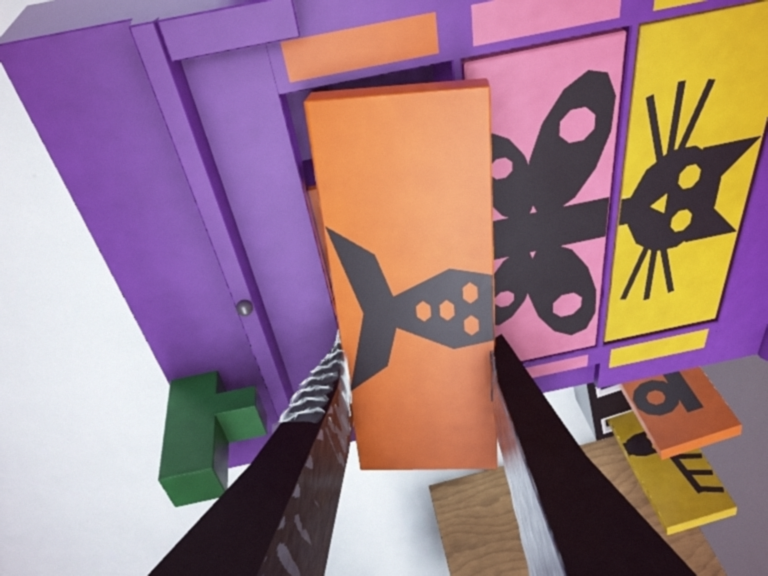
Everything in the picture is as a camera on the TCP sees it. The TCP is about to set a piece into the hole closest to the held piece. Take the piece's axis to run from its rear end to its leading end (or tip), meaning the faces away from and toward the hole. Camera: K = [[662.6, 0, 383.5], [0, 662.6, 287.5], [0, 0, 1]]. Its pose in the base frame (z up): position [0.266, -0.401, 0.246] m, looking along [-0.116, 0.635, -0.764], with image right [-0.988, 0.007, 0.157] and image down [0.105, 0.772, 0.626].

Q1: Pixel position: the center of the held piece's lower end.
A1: (415, 295)
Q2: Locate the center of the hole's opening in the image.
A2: (395, 260)
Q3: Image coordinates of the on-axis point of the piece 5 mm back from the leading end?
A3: (414, 306)
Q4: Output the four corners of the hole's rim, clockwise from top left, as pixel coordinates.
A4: (277, 94), (453, 59), (475, 374), (355, 400)
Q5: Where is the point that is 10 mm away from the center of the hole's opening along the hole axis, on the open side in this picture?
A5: (402, 286)
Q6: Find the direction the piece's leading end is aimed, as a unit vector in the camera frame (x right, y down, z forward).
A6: [0.08, -0.49, 0.87]
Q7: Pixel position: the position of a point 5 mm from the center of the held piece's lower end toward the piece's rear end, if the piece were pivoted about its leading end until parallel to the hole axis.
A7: (420, 310)
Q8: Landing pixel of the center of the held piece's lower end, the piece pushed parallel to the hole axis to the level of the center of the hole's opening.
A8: (401, 250)
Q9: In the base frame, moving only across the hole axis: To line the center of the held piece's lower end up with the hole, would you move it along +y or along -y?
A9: +y
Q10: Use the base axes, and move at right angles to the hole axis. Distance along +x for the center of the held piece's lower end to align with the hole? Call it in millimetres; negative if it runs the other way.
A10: 2
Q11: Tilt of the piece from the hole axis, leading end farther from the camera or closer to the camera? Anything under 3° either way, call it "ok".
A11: farther
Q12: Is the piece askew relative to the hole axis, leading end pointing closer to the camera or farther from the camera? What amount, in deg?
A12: 13° farther
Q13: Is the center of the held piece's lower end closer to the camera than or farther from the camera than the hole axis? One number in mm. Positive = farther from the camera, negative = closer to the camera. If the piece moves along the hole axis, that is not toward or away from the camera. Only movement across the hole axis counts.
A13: -3
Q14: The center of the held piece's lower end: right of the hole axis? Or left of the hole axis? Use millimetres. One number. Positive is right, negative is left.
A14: 2
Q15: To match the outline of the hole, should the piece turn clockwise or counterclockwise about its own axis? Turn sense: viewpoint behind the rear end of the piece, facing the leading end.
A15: counterclockwise
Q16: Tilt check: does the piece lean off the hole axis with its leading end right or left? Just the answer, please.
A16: right
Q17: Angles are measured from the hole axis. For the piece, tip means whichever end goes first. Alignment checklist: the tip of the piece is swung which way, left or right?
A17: right
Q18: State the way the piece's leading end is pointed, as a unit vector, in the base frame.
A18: [-0.24, 0.17, -0.96]
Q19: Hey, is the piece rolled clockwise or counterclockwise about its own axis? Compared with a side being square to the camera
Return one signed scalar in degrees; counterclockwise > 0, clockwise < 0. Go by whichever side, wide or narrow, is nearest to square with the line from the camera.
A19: 8
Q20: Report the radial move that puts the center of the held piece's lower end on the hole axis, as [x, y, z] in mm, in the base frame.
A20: [1.6, 3.0, 0.0]
